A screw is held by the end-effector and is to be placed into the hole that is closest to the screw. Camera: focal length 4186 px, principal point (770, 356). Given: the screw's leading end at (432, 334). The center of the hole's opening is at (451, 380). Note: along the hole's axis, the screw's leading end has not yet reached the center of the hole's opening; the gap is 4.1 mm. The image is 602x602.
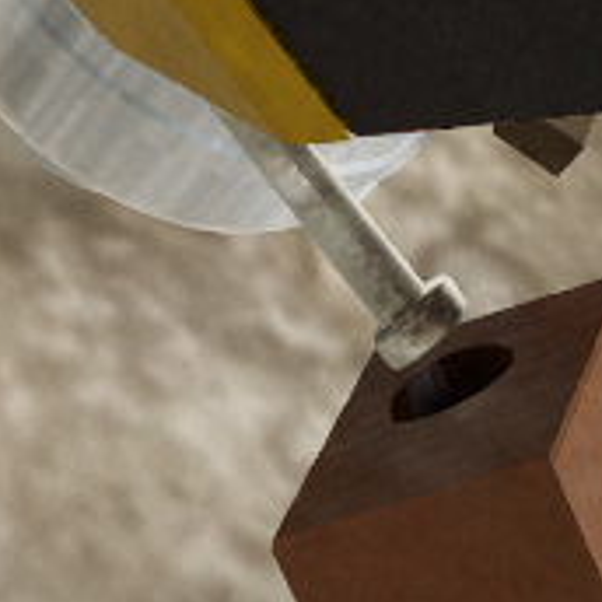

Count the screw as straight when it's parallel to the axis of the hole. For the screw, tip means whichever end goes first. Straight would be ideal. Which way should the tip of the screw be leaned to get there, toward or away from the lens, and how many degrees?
Away from the lens, 5°
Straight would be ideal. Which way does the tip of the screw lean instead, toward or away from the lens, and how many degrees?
Toward the lens, 5°
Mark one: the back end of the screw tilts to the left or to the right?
left
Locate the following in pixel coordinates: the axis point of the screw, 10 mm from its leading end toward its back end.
(354, 235)
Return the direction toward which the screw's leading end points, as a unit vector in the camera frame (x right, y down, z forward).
[0.59, 0.77, 0.27]
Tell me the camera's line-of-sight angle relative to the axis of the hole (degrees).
72°
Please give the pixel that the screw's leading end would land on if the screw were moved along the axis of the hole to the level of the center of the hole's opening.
(453, 380)
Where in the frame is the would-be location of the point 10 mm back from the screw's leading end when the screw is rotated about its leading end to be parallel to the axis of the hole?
(382, 221)
